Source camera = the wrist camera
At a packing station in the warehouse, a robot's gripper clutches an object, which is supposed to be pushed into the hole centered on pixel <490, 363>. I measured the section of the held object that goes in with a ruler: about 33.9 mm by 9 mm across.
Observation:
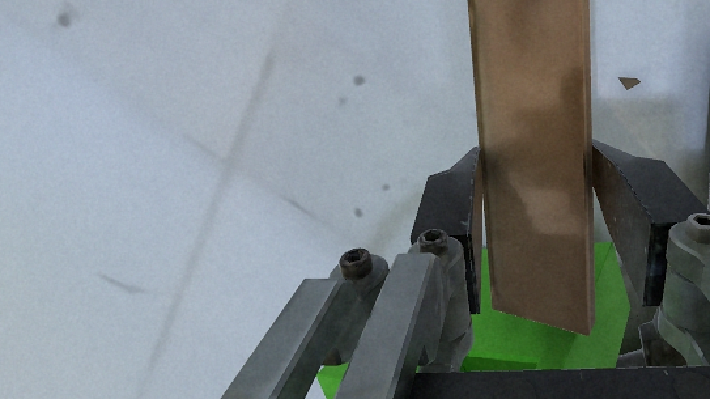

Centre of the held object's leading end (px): (542,316)
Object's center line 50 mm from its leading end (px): (535,173)
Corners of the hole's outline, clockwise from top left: (457,349), (540,357), (530,380), (443,368)
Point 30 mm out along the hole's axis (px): (464,287)
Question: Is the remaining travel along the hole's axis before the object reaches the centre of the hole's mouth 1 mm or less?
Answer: No
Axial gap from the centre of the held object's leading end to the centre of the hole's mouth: 13 mm
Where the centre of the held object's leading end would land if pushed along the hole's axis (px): (552,348)
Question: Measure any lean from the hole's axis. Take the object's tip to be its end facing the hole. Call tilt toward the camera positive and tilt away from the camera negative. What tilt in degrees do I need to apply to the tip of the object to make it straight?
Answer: +3°
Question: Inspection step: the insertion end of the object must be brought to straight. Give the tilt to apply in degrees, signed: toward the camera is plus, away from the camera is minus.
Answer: 3°
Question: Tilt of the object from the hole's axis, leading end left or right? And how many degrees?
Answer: Left, 13°
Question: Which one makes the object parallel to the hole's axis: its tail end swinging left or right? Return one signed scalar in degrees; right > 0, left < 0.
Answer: -13
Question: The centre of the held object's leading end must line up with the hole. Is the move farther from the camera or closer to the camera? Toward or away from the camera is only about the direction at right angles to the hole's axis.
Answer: Farther
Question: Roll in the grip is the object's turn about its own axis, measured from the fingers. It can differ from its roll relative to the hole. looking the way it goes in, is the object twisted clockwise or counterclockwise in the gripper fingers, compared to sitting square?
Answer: clockwise
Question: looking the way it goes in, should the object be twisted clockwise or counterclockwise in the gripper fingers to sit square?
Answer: counterclockwise
